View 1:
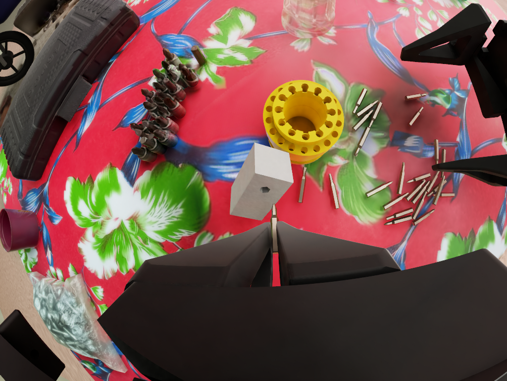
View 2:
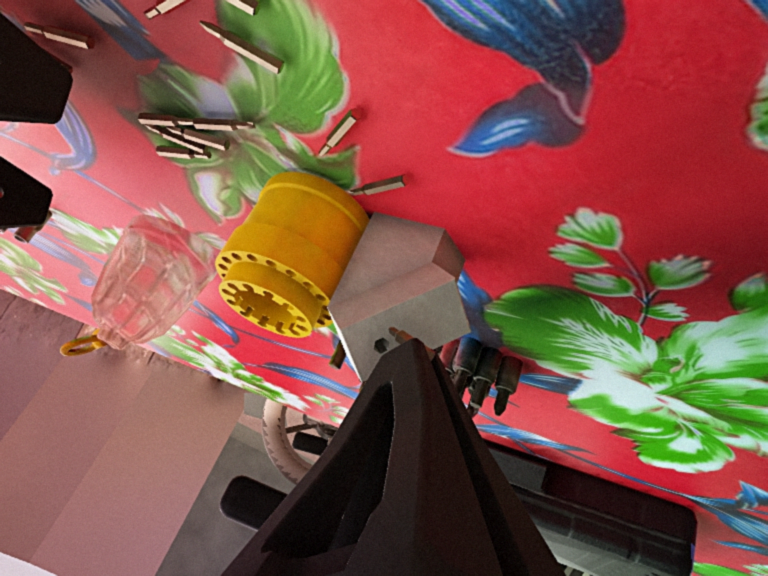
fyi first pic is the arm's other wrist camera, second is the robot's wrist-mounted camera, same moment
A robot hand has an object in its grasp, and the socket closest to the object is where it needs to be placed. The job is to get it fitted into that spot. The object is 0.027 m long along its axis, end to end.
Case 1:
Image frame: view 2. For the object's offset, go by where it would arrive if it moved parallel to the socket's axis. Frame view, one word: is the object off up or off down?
up

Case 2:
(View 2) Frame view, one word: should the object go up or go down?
down

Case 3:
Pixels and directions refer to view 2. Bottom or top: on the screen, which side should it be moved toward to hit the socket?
bottom

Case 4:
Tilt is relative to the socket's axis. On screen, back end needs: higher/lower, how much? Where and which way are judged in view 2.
Lower, 4°

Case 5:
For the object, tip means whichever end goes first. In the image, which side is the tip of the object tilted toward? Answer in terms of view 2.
Left

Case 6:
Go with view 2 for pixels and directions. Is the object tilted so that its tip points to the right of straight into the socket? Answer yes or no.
no

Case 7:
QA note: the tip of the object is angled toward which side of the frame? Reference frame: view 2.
Left

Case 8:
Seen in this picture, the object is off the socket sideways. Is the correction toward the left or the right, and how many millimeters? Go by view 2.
Toward the left, 1.4 mm

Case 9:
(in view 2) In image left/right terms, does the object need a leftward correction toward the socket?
Yes

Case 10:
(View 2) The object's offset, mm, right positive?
1.4 mm
